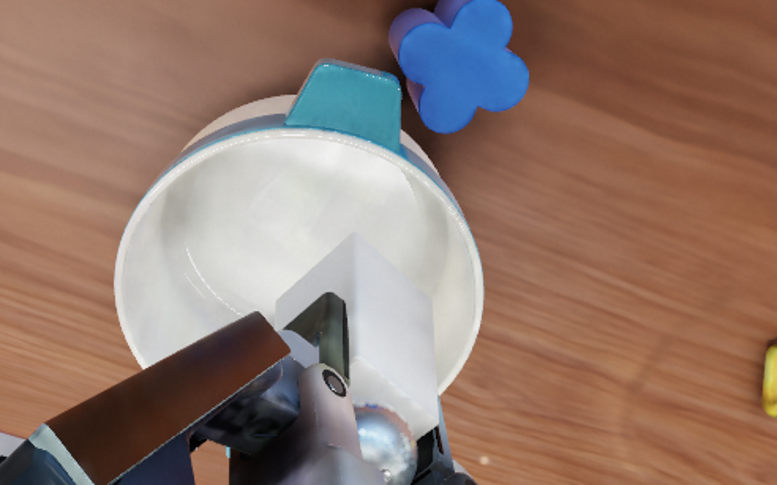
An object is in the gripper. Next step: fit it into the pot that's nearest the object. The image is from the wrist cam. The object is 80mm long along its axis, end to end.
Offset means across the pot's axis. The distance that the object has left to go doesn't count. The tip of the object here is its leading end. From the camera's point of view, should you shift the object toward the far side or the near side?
The far side

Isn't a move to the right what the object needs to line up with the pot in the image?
No

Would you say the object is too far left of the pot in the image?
No

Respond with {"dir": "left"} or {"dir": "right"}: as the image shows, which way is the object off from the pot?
{"dir": "right"}
